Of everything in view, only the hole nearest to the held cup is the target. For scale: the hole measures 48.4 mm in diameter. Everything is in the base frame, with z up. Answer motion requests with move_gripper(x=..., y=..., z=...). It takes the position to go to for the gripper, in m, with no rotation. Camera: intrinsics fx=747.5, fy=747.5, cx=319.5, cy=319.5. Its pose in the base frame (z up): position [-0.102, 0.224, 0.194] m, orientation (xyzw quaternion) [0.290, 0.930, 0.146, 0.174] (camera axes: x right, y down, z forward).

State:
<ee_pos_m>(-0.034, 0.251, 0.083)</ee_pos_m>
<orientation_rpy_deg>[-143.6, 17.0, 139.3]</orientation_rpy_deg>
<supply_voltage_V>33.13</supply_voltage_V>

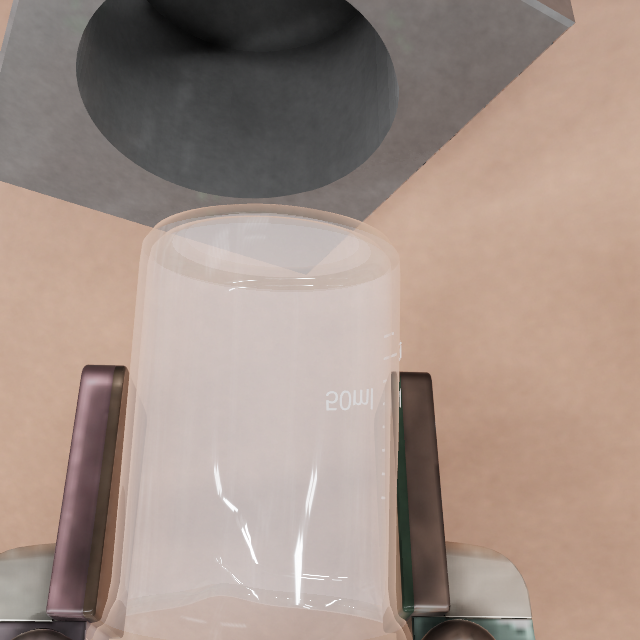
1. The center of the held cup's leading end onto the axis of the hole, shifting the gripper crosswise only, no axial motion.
move_gripper(x=-0.043, y=0.237, z=0.097)
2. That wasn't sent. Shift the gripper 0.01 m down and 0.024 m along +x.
move_gripper(x=-0.010, y=0.251, z=0.073)
